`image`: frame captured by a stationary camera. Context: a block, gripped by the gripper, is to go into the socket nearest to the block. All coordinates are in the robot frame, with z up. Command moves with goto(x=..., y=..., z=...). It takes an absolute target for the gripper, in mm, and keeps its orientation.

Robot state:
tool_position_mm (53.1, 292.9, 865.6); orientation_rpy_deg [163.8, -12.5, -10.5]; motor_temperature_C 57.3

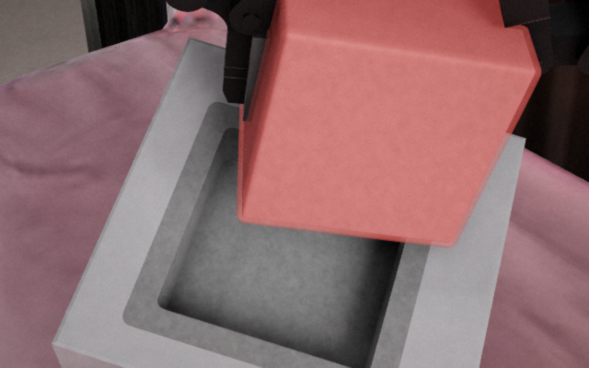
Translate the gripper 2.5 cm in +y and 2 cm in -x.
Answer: goto(x=33.1, y=317.9, z=865.6)
